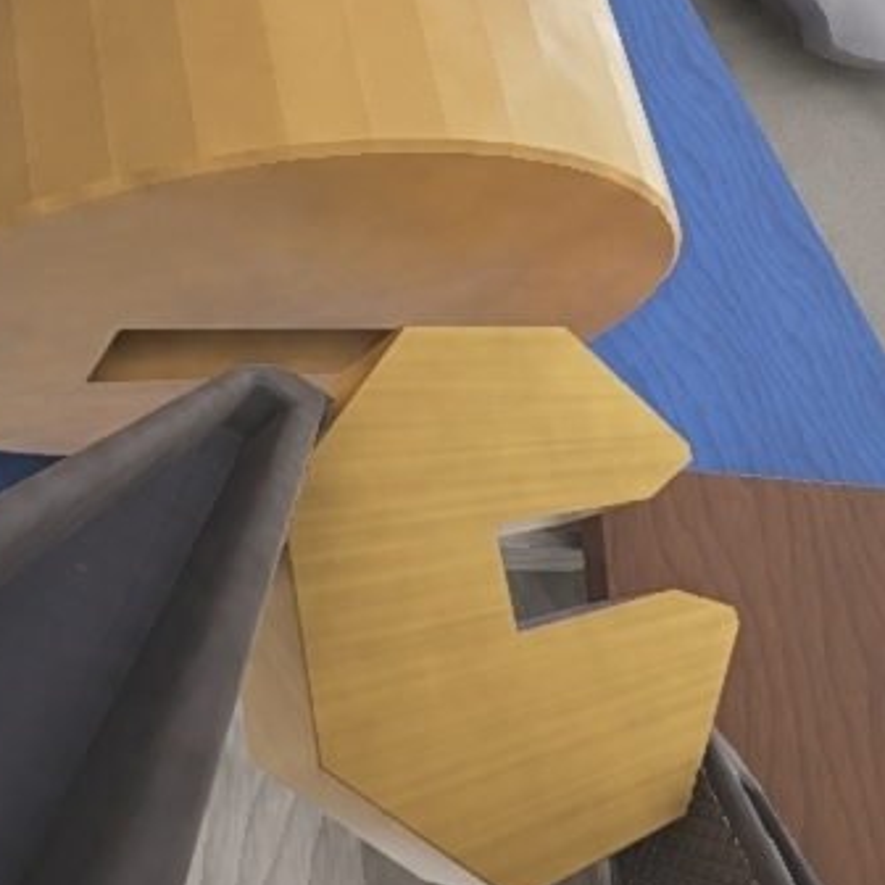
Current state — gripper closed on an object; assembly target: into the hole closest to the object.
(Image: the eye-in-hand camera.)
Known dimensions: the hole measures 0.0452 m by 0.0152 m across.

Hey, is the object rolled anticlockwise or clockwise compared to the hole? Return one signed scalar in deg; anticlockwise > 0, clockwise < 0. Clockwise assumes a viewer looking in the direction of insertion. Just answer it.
+2

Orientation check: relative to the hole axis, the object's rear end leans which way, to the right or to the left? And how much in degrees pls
left, 1°

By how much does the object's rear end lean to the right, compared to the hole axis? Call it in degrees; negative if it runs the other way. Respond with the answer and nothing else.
-1

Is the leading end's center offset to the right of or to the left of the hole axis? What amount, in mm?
right, 14.0 mm

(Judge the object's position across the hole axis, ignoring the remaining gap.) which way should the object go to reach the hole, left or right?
left

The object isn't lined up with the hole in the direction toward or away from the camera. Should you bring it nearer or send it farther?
Farther
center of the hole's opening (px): [314, 353]
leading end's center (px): [451, 351]
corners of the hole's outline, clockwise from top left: [119, 329], [505, 327], [441, 368], [84, 383]
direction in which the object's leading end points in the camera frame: [-0.22, -0.94, 0.26]
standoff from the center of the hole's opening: 7.5 mm
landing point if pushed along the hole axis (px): [434, 280]
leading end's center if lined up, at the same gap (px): [325, 415]
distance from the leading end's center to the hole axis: 20.8 mm
